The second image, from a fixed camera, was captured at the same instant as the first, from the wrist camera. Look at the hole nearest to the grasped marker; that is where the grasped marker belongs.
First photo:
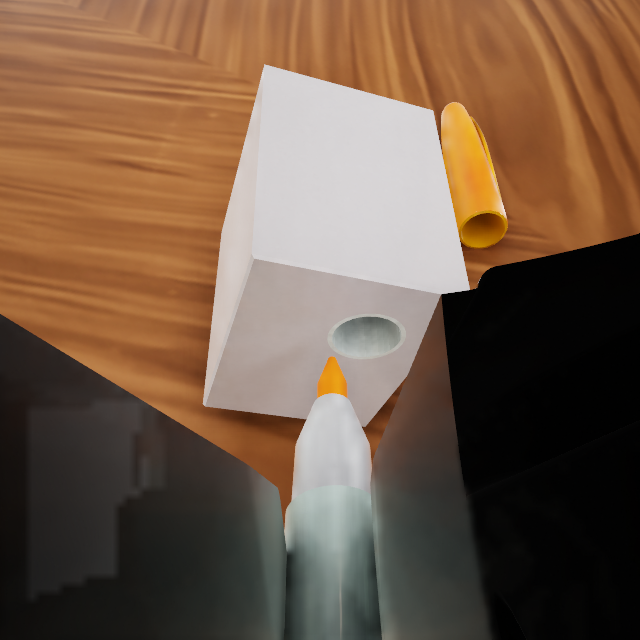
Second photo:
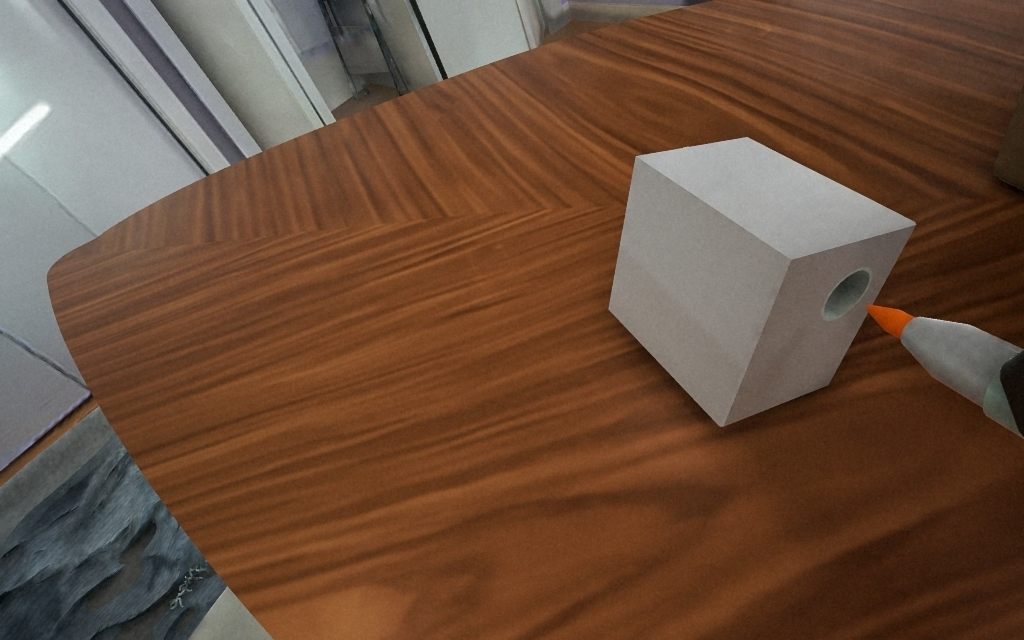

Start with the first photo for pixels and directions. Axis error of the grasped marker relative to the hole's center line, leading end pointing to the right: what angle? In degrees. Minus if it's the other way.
+1

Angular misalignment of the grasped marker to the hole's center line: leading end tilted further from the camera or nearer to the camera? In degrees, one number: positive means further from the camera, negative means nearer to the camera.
+10

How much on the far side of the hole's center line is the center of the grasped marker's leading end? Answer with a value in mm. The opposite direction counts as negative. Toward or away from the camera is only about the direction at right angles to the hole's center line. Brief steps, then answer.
The first photo: leading end at [332, 356], hole at [366, 337]
The second photo: leading end at [866, 306], hole at [846, 294]
Let g be the gap along the axis, d the offset away from the first photo's camera, and s the offset to the right in the first photo
s ≈ -5.7 mm
In the first photo it looks 2.5 mm out along the axis: 0.83 g + 0.56 d + 0.02 s = 2.5
In the second photo it looks -0.2 mm across the axis (down is positive): 0.59 d - 0.81 s = -0.2
Solving: g = 8.7 mm, d = -8.2 mm
So: -8.2
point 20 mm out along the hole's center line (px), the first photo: [374, 446]
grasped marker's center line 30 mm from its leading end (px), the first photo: [331, 547]
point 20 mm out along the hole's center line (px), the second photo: [935, 353]
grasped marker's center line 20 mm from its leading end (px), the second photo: [972, 362]
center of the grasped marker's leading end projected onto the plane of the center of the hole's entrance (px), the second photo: [829, 281]
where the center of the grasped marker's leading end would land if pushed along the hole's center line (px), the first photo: [330, 310]

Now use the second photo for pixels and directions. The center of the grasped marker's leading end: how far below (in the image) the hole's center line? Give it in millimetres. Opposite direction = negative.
-0.2

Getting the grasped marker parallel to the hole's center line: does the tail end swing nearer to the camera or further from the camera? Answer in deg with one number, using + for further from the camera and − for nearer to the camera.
+9

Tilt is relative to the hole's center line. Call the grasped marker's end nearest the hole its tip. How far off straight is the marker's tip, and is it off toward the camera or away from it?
9°, away from the camera
